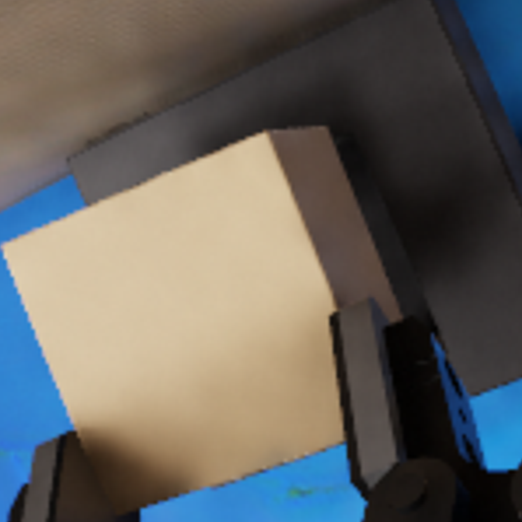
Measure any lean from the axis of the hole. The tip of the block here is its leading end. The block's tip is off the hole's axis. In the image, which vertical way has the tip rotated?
Down
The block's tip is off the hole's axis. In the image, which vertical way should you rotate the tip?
Up
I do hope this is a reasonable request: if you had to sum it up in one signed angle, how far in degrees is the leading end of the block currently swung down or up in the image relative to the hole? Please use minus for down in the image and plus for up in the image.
-2°
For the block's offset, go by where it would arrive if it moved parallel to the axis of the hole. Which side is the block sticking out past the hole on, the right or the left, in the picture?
left
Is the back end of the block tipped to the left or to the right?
right
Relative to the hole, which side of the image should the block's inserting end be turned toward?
Right
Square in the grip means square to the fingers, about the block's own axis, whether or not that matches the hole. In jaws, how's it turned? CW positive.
+4°
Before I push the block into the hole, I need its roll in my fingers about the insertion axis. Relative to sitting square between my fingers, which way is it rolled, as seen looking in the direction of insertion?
Clockwise
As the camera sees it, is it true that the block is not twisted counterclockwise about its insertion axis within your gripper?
Yes
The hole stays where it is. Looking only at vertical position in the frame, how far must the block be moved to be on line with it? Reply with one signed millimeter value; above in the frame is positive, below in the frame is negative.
-3.3 mm
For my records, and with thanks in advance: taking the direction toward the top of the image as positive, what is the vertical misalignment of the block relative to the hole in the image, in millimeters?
+3.3 mm
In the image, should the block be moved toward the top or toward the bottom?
Bottom
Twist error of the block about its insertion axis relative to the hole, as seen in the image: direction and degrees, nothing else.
clockwise 2°
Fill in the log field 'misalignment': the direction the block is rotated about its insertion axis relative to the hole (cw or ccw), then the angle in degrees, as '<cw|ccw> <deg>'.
cw 2
